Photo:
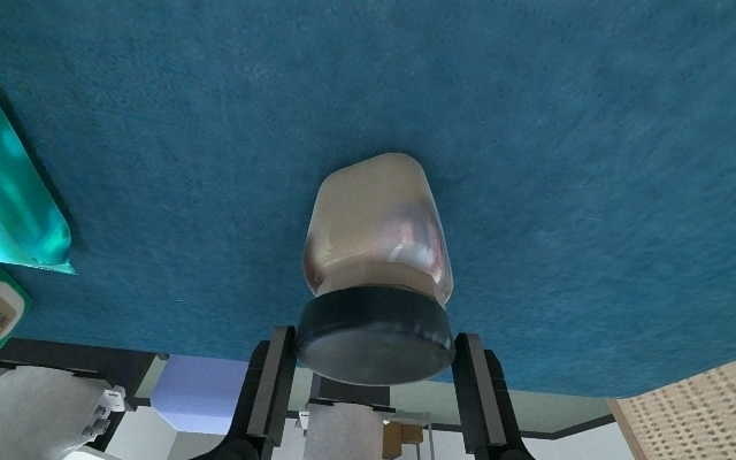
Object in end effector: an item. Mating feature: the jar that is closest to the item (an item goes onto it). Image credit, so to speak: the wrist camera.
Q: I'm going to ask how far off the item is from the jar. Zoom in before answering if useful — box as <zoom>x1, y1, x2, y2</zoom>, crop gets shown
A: <zoom>230, 160, 530, 460</zoom>
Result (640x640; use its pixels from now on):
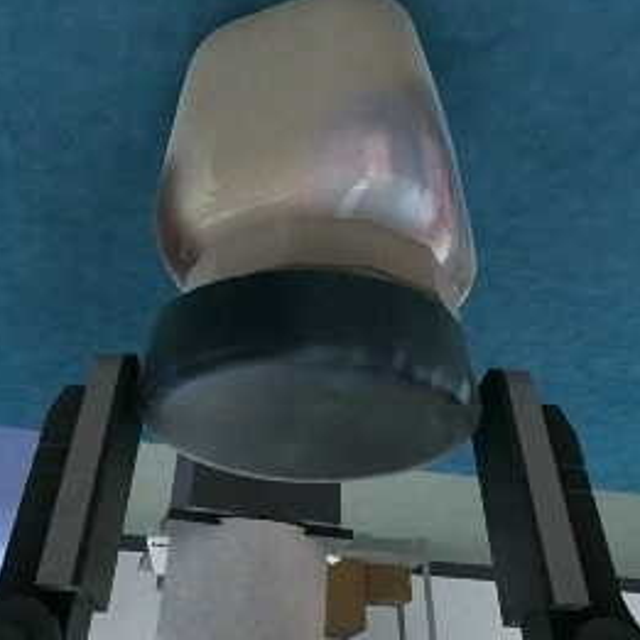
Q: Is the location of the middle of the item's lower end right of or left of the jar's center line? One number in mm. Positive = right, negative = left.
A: -2.4
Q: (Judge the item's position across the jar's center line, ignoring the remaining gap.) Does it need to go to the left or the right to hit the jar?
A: right
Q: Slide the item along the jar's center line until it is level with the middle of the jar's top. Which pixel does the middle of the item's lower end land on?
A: (307, 329)
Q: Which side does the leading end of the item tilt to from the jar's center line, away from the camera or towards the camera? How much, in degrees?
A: 1 degree towards
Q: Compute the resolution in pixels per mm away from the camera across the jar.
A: 2.2
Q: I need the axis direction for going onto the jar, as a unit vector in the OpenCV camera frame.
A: [0.03, -0.70, 0.71]
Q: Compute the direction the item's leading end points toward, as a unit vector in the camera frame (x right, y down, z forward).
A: [0.03, -0.72, 0.70]
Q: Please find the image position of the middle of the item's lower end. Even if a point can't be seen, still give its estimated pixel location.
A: (307, 360)
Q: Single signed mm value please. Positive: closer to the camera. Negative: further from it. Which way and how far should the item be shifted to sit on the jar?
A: -5.3
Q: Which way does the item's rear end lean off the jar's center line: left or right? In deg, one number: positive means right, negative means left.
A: 0
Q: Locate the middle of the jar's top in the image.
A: (319, 342)
